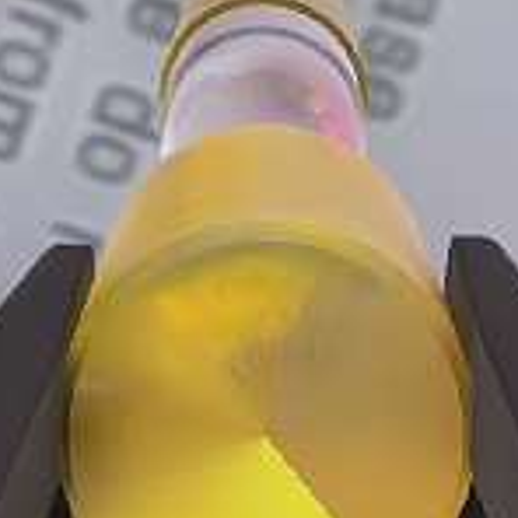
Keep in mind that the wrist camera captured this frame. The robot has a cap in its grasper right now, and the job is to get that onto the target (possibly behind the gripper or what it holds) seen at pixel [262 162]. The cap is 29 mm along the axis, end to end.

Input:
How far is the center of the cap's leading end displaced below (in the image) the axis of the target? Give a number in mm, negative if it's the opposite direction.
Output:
2
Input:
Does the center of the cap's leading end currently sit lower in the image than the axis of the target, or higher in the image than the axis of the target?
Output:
Lower
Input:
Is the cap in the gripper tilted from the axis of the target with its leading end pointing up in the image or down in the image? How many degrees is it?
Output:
Down, 1°
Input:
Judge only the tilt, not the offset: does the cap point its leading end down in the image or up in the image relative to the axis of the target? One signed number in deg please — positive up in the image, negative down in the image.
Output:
-1
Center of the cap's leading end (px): x=264, y=286
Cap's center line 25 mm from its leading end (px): x=265, y=410
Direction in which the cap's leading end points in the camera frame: [0.00, -0.03, 1.00]
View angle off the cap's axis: 17°
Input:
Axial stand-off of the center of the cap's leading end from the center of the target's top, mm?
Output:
Hard to tell from nearly end-on: about 24 to 41 mm. A side view would settle it.
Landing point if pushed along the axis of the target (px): x=266, y=177
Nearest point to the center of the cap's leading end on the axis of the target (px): x=259, y=267
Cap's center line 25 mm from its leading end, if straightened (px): x=263, y=419
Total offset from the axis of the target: 2 mm
